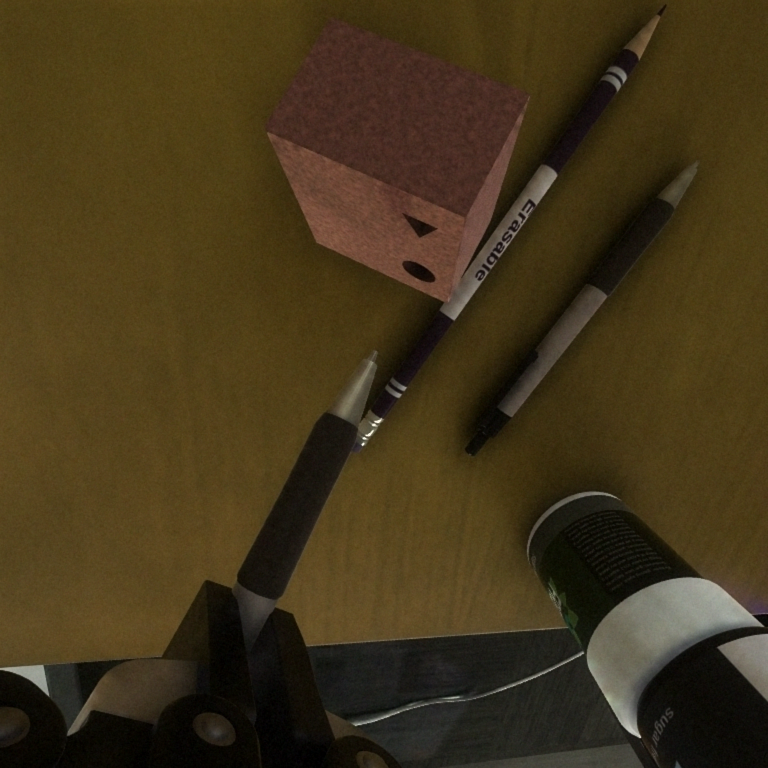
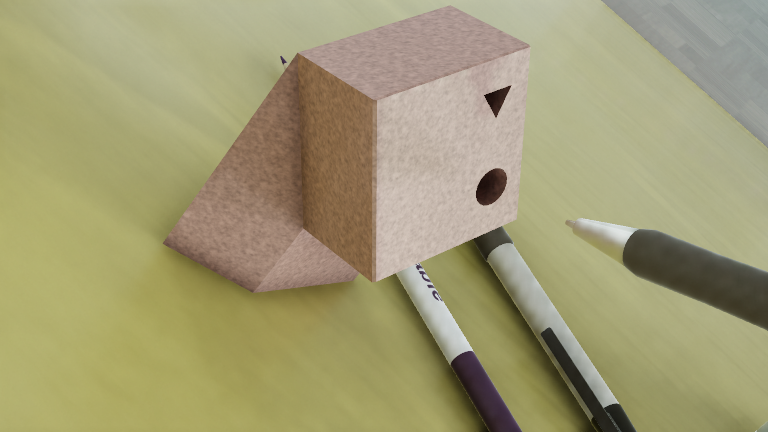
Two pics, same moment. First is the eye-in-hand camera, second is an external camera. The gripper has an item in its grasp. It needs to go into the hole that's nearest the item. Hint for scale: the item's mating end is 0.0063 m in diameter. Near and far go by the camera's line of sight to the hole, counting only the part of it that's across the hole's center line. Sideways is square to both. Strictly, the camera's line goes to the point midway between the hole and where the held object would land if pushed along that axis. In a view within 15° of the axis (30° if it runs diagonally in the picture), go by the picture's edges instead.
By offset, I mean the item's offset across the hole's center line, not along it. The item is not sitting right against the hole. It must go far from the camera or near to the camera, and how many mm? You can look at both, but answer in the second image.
Far from the camera, by 1.5 mm.
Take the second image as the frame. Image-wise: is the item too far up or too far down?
Too far up
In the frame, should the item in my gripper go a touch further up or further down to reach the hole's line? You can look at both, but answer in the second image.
down
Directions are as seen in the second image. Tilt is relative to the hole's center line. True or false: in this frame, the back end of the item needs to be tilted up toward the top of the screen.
False
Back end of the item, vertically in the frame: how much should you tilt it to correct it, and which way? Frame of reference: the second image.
9°, down
